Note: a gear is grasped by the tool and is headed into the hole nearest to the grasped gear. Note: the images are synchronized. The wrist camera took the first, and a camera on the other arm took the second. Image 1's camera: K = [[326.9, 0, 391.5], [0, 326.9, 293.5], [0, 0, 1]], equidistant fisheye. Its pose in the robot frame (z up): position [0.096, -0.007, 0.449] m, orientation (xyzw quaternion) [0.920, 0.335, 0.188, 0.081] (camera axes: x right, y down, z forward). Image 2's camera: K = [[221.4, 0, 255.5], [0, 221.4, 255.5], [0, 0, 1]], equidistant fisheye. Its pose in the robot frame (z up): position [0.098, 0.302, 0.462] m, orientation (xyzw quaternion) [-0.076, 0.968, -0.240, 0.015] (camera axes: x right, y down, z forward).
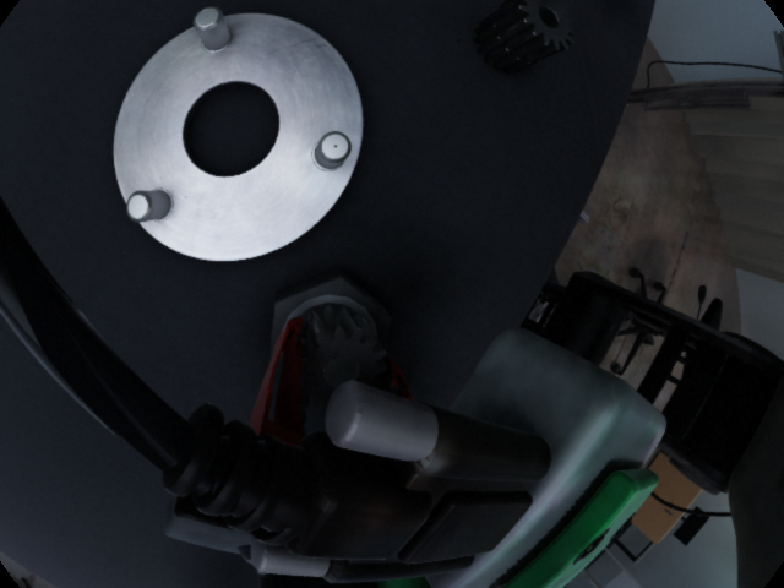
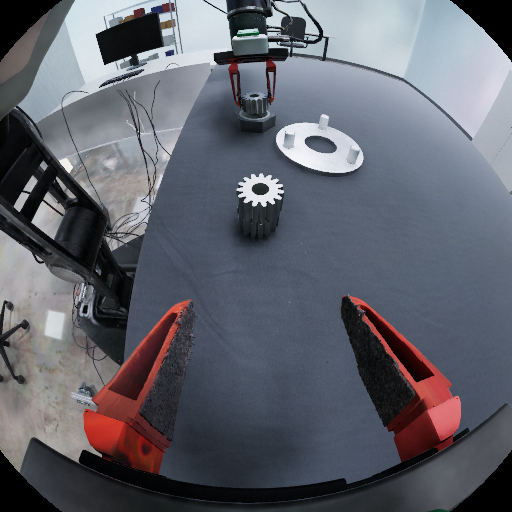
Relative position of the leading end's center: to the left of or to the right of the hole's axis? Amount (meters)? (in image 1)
0.000 m
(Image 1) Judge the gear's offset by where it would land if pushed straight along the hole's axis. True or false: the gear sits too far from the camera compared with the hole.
False
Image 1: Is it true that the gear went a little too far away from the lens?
No
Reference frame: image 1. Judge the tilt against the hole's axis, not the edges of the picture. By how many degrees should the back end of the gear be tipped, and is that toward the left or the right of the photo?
3°, toward the left.
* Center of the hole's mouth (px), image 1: x=329, y=342
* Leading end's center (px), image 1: x=330, y=345
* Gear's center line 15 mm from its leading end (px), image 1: x=336, y=360
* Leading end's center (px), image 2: x=255, y=109
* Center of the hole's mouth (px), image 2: x=254, y=113
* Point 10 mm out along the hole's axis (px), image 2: x=254, y=108
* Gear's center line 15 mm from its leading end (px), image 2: x=255, y=101
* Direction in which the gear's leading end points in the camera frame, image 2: [0.07, 0.46, 0.89]
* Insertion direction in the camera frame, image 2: [-0.01, 0.47, 0.88]
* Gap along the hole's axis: 0.009 m
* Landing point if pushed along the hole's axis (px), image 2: x=255, y=113
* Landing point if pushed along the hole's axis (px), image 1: x=328, y=338
